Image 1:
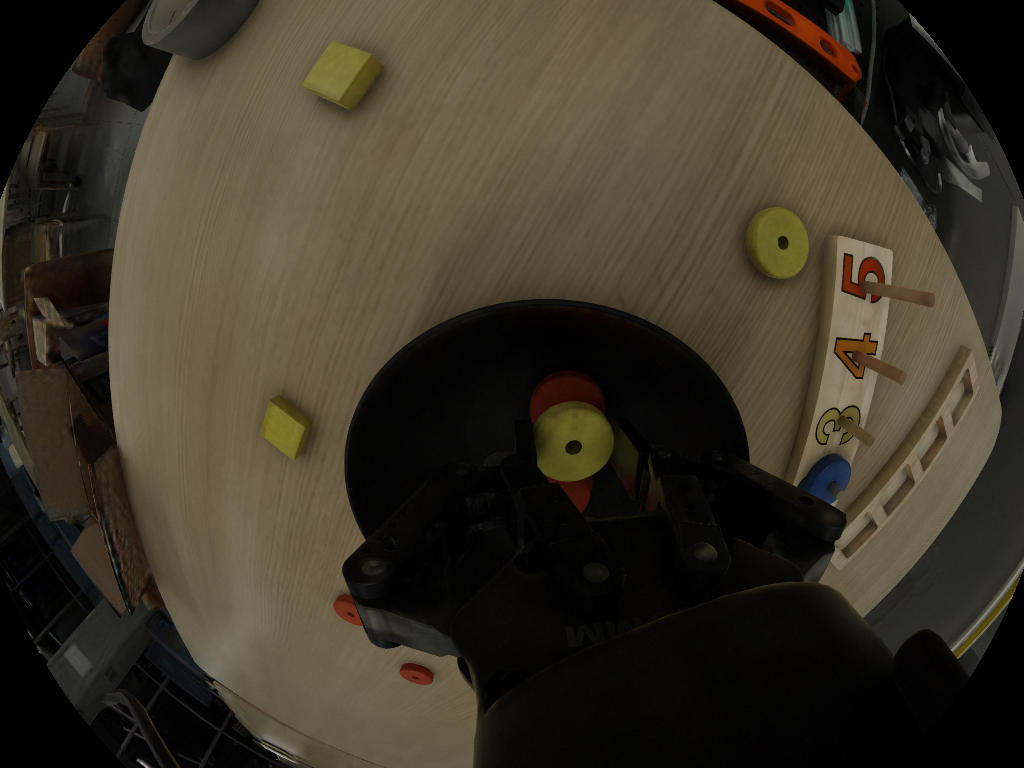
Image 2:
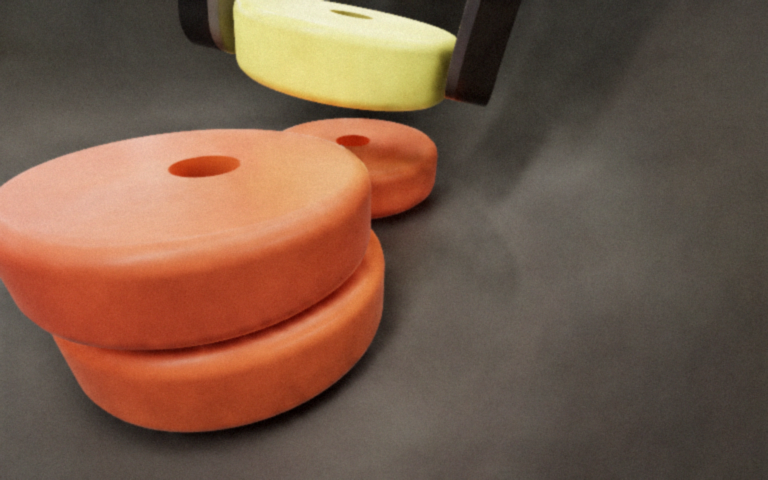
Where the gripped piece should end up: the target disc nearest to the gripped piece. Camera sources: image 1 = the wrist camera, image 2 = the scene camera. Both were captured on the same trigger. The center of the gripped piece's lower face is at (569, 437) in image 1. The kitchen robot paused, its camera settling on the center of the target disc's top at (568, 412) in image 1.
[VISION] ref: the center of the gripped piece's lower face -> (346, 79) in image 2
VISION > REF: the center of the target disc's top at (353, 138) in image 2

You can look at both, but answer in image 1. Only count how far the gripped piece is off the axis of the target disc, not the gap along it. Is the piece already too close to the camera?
No
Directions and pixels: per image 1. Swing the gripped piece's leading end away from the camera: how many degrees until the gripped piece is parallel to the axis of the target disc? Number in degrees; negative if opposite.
2
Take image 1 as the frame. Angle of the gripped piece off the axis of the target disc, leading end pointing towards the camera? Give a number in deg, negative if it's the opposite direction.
2
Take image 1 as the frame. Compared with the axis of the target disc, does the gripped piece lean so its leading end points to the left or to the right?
Left
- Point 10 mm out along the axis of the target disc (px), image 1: (568, 420)
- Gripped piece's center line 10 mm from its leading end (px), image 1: (574, 448)
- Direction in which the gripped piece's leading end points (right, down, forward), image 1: [-0.04, -0.35, 0.93]
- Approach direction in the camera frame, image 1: [0.10, -0.34, 0.94]
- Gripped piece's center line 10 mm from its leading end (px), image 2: (352, 16)
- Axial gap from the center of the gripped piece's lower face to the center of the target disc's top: 1.32 cm
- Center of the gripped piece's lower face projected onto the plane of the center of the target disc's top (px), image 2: (347, 148)
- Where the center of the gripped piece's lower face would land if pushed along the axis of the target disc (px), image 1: (568, 424)
